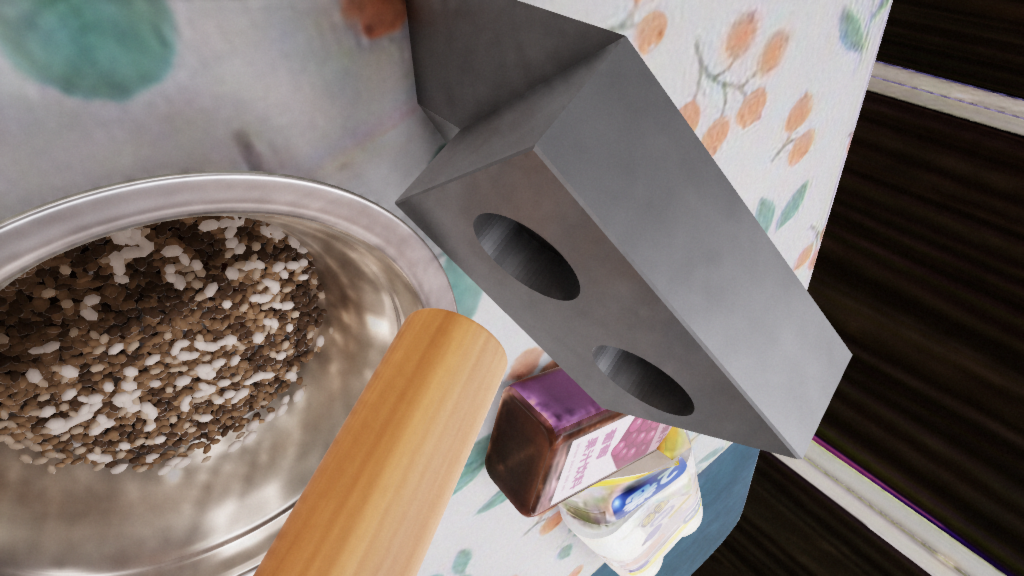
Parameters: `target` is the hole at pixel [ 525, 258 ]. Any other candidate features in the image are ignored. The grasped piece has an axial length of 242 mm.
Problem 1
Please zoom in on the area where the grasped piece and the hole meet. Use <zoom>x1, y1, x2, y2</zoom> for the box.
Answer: <zoom>160, 26, 710, 576</zoom>
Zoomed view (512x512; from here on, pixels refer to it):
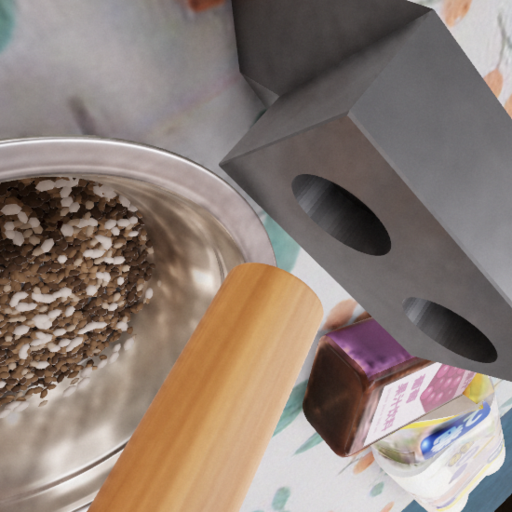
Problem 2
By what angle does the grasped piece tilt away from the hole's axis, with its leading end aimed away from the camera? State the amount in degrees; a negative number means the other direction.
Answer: 19
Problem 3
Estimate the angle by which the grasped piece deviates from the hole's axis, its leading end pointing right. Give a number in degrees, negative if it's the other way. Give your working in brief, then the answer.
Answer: Leading end at [276, 294]
50 mm back along its center line: [177, 487]
If it were straight, that would be at [143, 468]
The difference has a component of 36.9 px right
At about 4.69 px/mm, that's 36.9 / 4.69 = 7.9 mm
Its back end leans asin(7.9 / 50) = 9° that way, so its leading end points left
So: -9
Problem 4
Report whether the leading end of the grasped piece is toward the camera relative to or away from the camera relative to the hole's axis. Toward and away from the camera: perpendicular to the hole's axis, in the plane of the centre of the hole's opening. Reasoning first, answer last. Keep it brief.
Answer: Leading end at [276, 294], hole at [340, 216]
Gap along the axis ≈ 20.1 mm
Pushed straight in, it lands at [321, 236]
Its miss has a component of 26.9 px away from the camera
Scale that way ≈ 1.43 px/mm
Offset = 26.9 / 1.43 = 18.8 mm
So: away
